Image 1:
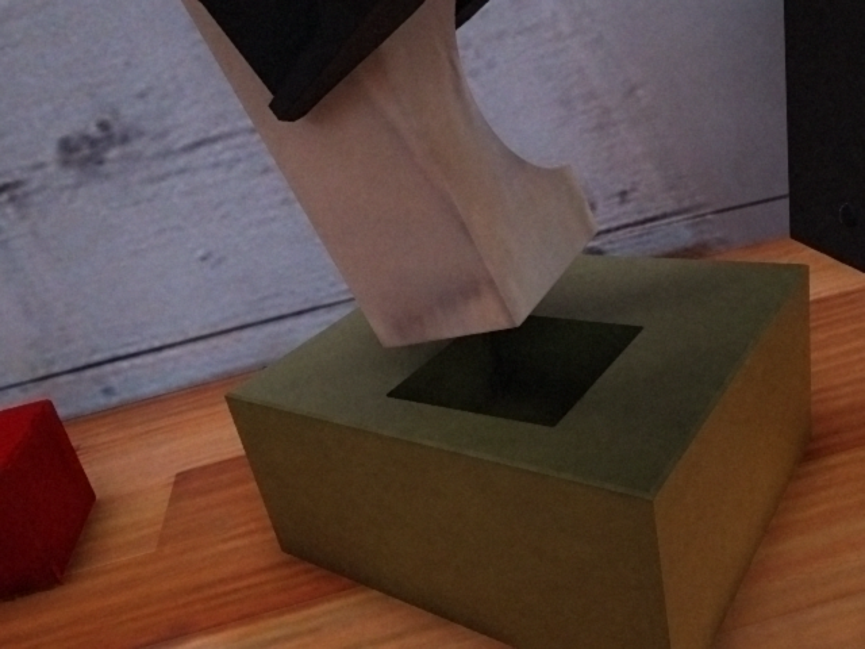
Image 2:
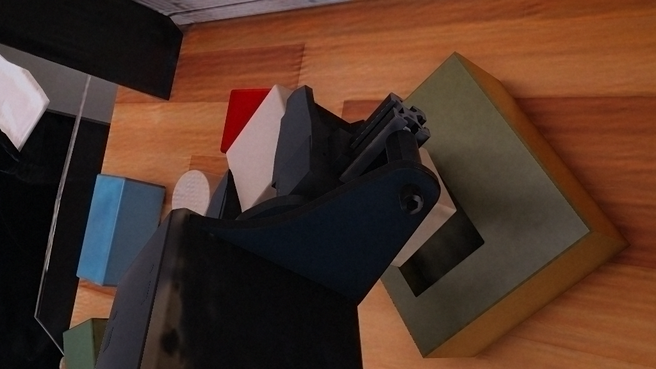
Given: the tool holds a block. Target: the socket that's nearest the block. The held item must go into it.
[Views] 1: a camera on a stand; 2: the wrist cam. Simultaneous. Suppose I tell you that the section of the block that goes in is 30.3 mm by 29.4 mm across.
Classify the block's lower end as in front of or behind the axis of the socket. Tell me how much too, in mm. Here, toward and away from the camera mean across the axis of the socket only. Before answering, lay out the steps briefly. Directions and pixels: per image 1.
Image 1: leading end at (492, 290), socket at (516, 361)
Image 2: leading end at (413, 208), socket at (426, 234)
Let g be the gap along the axis, d the offset away from image 1's camera, and s the offset to the right in image 1
s ≈ -1.7 mm
In image 1 it looks 12.4 mm out along the axis: 0.89 g + 0.46 d = 12.4
In image 2 it looks -7.6 mm across the axis (down is positive): -1.0 d + 0.08 s = -7.6
Solving: g = 10.1 mm, d = 7.5 mm
Answer: 7.5 mm behind
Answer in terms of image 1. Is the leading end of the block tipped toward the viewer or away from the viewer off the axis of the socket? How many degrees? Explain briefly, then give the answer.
If it were straight, the block would be seen about 68° from end-on
It's seen about 71° from end-on
Its rear end leans 71 - 68 = 3° away from the viewer, so its leading end points toward the viewer
Answer: 3 degrees toward
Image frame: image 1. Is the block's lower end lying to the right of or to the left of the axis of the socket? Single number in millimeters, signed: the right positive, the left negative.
-1.7
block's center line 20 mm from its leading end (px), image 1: (437, 187)
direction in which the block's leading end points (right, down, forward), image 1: [0.47, 0.82, 0.33]
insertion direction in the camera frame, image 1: [0.21, 0.89, 0.40]
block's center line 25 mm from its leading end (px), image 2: (356, 188)
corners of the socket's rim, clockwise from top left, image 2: (374, 227), (438, 171), (485, 242), (414, 298)
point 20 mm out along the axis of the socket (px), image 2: (394, 227)
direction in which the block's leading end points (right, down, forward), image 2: [0.79, 0.27, 0.55]
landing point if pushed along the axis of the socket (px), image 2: (428, 212)
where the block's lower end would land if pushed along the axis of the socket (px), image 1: (502, 343)
